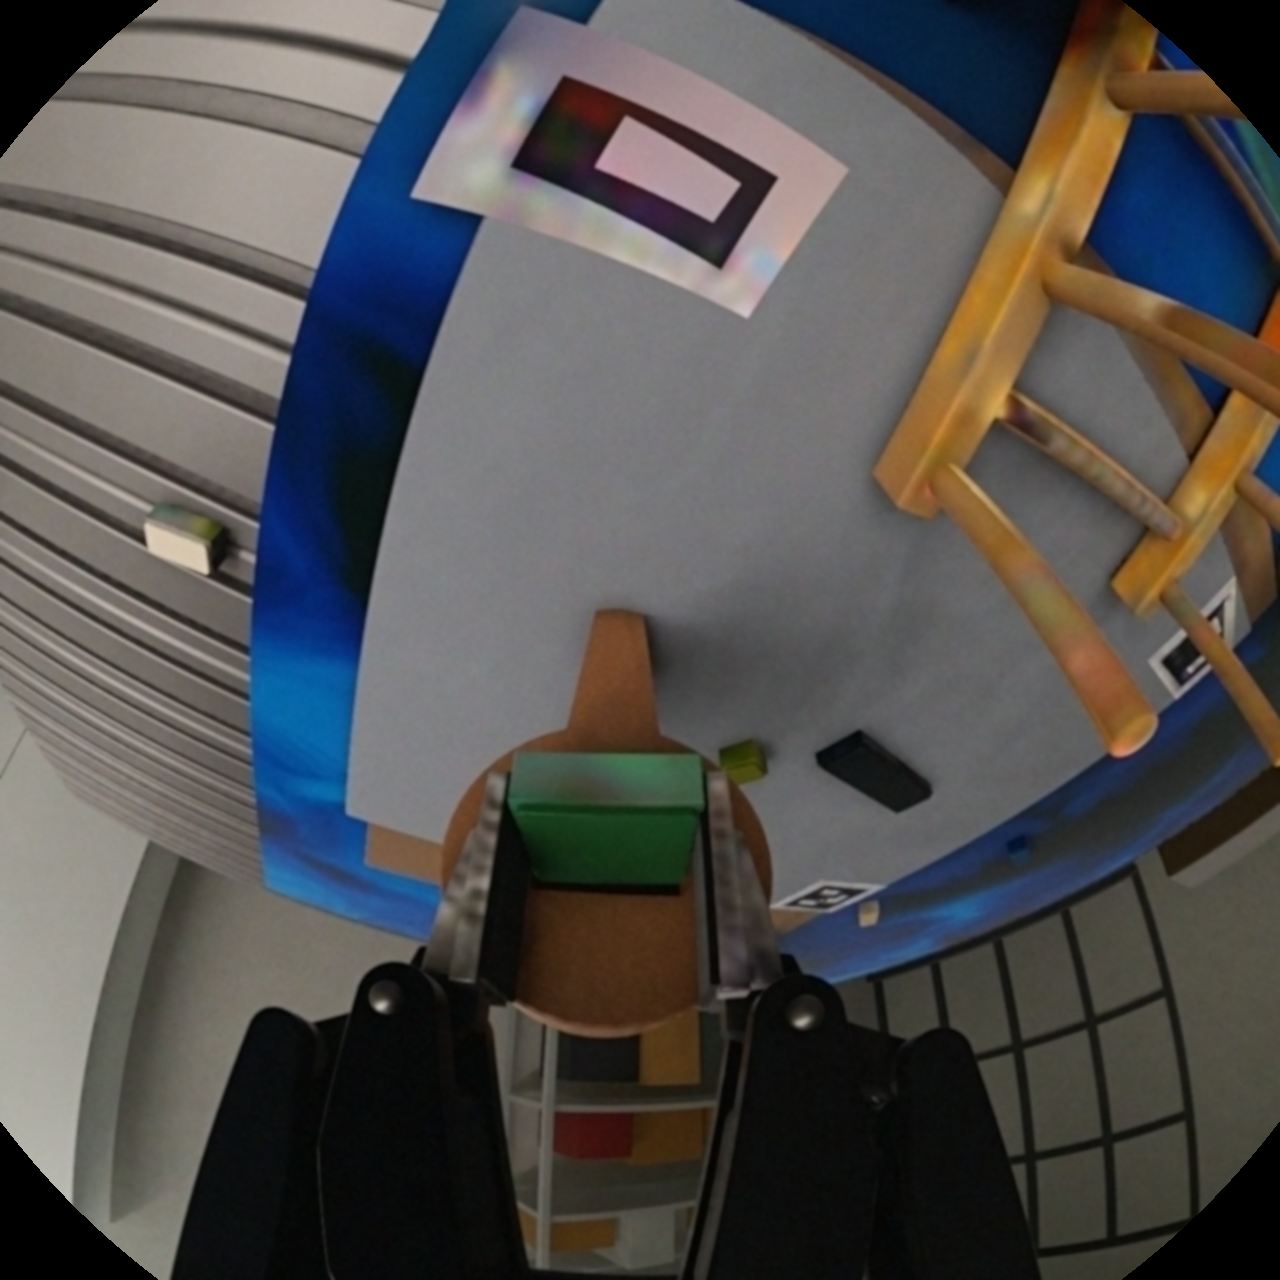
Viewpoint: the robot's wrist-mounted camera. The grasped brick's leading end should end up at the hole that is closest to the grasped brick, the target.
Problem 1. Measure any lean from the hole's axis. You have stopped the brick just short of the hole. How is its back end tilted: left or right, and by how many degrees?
Left, 4°

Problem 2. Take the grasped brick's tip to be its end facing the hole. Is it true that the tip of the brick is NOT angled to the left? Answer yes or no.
yes

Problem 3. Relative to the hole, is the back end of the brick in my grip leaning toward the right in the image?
No

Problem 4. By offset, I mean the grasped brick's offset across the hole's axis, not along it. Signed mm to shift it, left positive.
0.7 mm

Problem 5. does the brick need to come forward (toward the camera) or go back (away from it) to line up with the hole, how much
back, 1.8 mm

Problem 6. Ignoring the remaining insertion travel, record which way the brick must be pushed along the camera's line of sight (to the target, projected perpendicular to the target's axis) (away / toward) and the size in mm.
Away, 1.8 mm

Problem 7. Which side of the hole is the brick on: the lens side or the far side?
the lens side

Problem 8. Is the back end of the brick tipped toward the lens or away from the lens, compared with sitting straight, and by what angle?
Away from the lens, 2°
